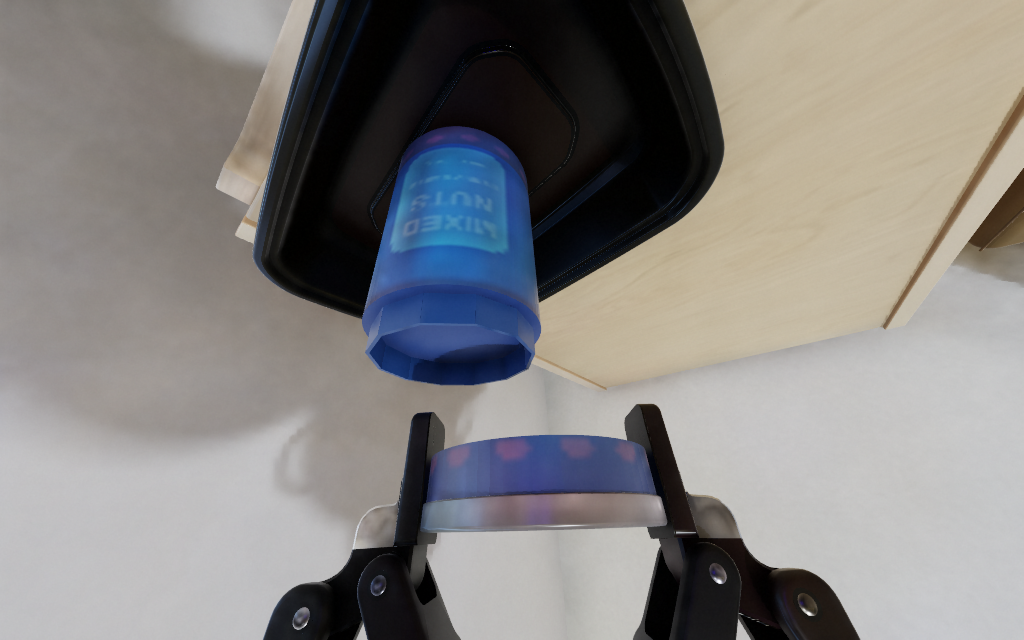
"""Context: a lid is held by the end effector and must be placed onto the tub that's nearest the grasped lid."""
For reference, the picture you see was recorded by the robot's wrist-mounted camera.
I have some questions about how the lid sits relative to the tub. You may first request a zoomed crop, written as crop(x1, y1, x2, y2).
crop(170, 40, 770, 640)
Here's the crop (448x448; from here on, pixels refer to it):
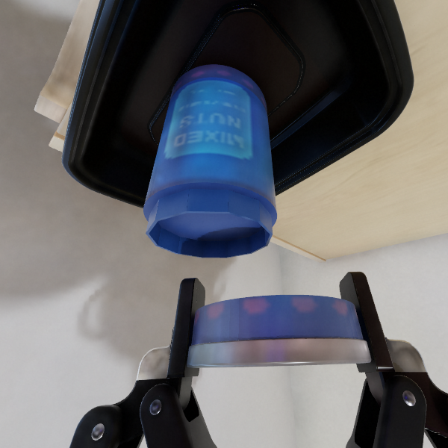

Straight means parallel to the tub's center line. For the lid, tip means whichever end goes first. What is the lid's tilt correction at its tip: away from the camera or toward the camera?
The tip needs 5° toward the camera.

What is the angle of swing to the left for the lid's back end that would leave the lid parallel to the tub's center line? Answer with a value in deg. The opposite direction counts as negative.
-1

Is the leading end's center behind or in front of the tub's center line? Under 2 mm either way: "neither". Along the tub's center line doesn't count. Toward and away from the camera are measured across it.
neither
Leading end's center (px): (273, 313)
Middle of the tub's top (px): (212, 240)
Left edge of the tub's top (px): (150, 241)
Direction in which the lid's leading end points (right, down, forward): [-0.02, -0.82, 0.57]
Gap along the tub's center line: 37.4 mm
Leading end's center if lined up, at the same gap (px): (207, 316)
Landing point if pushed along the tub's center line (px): (268, 240)
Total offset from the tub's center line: 31.1 mm
